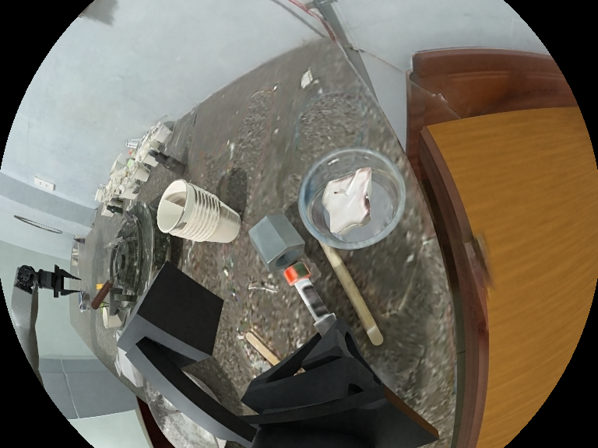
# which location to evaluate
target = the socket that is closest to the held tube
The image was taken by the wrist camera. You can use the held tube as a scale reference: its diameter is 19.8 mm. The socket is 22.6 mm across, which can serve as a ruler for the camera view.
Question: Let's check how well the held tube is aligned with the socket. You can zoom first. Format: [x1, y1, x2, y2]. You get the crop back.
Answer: [250, 230, 370, 350]
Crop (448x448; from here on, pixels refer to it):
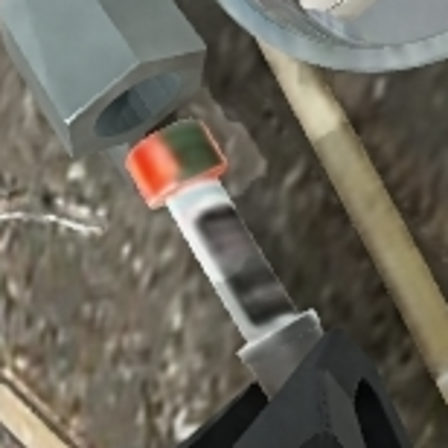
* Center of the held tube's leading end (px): (161, 138)
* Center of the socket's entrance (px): (138, 105)
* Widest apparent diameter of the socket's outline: 103 px
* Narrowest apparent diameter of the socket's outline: 37 px
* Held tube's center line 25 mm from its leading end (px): (217, 233)
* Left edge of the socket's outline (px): (95, 134)
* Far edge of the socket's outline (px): (147, 120)
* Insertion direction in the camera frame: [-0.54, -0.71, 0.45]
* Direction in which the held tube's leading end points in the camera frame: [-0.49, -0.78, 0.39]
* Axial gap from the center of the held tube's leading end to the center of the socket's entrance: 6.9 mm
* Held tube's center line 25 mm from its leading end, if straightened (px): (223, 228)
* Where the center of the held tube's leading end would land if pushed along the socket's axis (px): (145, 115)
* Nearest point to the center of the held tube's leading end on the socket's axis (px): (154, 130)
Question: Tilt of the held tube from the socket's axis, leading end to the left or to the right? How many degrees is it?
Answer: 4° right
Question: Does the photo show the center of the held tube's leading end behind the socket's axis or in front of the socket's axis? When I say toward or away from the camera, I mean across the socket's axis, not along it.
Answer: Behind
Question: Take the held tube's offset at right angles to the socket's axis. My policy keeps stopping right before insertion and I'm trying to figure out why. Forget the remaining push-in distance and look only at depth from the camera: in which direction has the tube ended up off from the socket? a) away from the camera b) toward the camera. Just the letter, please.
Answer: a
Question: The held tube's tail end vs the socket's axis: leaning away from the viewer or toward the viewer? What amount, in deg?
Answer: 5° away
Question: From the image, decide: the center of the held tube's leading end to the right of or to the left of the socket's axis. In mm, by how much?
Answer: 0.2 mm right
